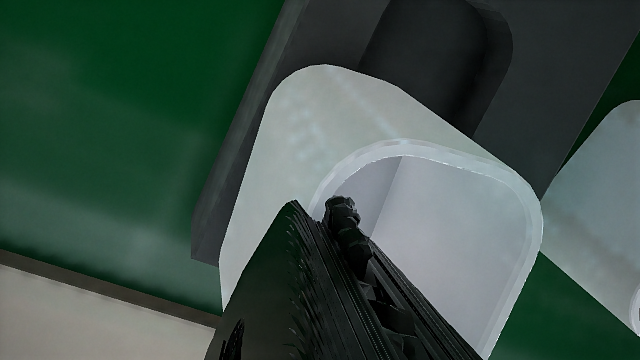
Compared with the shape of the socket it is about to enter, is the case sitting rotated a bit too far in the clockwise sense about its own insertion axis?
No

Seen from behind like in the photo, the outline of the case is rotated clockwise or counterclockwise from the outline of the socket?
counterclockwise

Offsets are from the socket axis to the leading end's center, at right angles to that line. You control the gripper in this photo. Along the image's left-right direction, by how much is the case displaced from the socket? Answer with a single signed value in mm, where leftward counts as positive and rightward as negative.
+21 mm

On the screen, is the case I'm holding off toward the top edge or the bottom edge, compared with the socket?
bottom
